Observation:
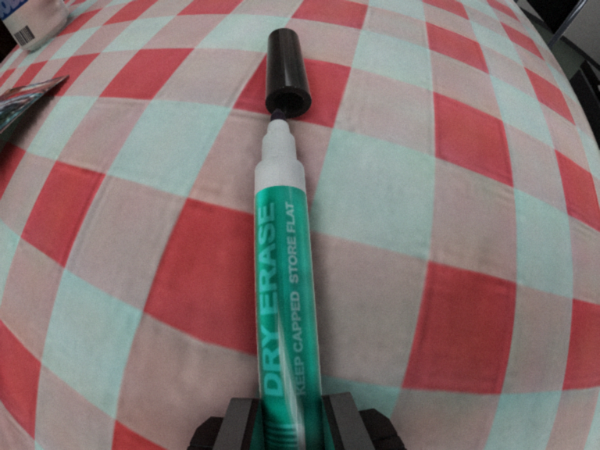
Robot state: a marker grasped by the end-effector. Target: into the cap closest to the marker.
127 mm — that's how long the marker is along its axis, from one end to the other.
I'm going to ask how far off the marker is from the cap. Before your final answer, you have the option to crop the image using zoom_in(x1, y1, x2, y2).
zoom_in(220, 70, 340, 190)
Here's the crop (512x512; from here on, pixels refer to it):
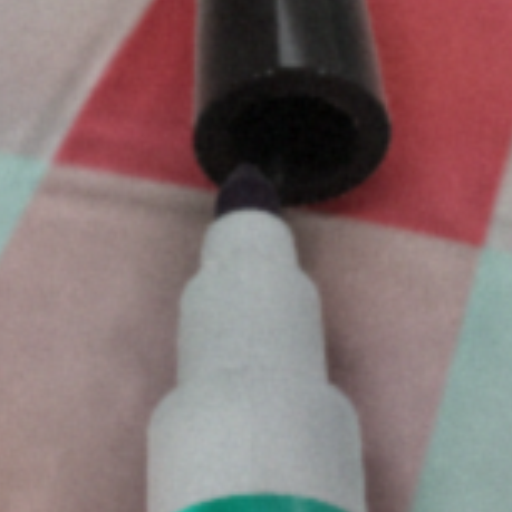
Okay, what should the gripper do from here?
Swing the marker's back end 2.5° to the far side, pivoting on its leading end. Move the marker 3.9 mm right. Then guide it straight in.
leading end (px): (246, 167)
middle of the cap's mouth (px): (292, 143)
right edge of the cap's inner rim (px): (359, 140)
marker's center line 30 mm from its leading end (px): (255, 470)
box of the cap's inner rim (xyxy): [225, 96, 358, 188]
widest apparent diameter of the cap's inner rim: 133 px
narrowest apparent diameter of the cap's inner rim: 91 px
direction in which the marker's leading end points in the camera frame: [-0.06, -0.92, 0.38]
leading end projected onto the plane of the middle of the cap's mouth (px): (246, 159)
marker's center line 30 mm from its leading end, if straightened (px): (262, 480)
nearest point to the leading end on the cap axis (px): (293, 151)
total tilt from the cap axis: 2.7°
